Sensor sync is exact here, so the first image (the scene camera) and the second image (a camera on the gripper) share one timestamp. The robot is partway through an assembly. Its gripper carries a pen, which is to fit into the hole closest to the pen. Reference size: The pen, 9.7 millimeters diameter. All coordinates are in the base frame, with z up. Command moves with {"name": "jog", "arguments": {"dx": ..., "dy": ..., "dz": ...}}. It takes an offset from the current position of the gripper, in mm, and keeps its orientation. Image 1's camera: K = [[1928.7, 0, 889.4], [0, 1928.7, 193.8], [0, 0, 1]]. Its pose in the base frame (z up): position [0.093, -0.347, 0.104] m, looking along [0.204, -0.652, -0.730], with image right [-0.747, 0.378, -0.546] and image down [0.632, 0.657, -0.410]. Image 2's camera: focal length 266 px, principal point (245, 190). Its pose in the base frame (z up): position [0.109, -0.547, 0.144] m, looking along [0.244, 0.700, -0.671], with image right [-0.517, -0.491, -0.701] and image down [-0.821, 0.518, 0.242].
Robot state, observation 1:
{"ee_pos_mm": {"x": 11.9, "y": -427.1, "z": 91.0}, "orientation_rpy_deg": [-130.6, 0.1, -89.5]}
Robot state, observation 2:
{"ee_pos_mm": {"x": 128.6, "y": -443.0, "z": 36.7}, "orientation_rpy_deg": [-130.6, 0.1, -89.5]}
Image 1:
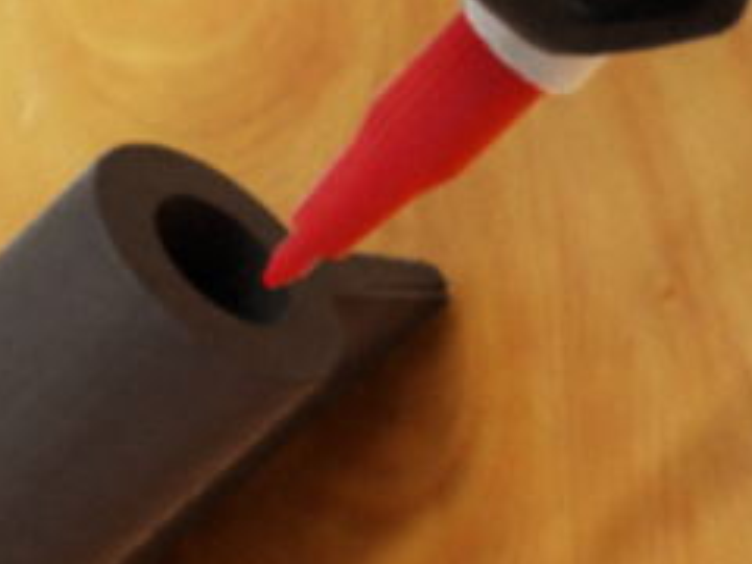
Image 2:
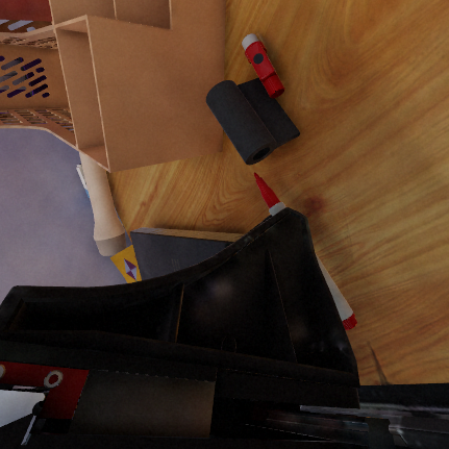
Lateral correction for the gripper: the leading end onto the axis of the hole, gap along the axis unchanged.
{"name": "jog", "arguments": {"dx": 0.0, "dy": -9.9, "dz": -3.4}}
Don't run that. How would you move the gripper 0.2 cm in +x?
{"name": "jog", "arguments": {"dx": 2.0, "dy": 0.0, "dz": 0.0}}
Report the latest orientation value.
[-130.6, 0.1, -89.5]
